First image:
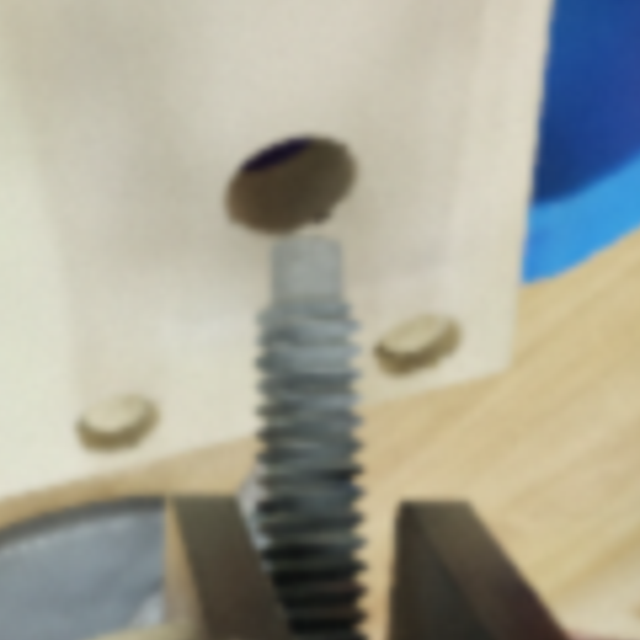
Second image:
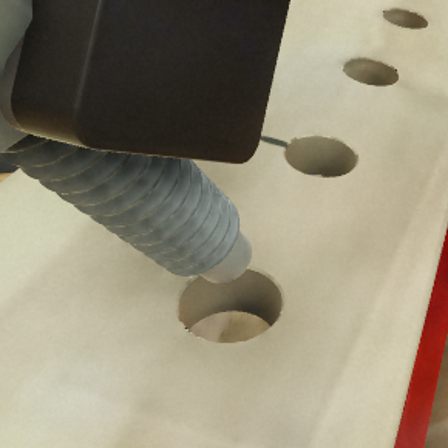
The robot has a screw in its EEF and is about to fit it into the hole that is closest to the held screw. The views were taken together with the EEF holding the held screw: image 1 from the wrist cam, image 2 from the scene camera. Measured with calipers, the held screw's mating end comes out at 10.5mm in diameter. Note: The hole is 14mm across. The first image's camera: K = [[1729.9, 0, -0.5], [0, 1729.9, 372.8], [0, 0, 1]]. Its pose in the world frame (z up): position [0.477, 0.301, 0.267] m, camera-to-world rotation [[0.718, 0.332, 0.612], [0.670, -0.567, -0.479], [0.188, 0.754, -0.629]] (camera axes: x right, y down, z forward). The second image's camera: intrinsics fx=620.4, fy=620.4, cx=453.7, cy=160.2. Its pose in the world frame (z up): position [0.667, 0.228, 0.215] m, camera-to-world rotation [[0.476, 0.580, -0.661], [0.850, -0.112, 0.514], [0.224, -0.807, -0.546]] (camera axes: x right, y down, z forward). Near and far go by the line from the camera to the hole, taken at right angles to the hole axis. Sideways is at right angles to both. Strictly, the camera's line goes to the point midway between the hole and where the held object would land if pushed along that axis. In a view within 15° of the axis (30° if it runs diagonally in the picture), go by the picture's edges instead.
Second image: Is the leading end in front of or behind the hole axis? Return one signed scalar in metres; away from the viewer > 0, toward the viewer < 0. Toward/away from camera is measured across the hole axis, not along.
0.0005

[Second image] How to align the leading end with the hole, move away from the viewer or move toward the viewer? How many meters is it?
0.0005 m toward

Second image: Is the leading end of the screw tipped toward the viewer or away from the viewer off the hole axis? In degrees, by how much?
21° away

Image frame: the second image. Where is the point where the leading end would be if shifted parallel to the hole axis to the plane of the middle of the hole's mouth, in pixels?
(226, 299)

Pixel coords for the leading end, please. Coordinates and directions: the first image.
(305, 243)

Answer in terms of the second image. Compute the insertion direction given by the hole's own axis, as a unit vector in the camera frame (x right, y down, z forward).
[-0.22, 0.81, 0.55]

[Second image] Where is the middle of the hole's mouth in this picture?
(231, 301)

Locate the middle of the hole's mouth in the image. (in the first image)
(291, 187)

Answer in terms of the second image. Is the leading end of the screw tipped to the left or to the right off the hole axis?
Right

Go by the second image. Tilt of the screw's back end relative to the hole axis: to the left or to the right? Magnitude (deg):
25° left

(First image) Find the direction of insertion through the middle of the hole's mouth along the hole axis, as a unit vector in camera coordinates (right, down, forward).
[-0.19, -0.75, 0.63]

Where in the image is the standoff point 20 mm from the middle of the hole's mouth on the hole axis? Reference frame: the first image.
(350, 326)

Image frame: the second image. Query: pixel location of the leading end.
(227, 258)

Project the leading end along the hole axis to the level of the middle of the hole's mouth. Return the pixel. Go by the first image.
(282, 189)

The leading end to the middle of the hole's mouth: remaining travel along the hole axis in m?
0.0081 m

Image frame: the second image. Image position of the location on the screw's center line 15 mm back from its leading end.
(171, 210)

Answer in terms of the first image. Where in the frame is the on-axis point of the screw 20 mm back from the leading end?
(309, 435)
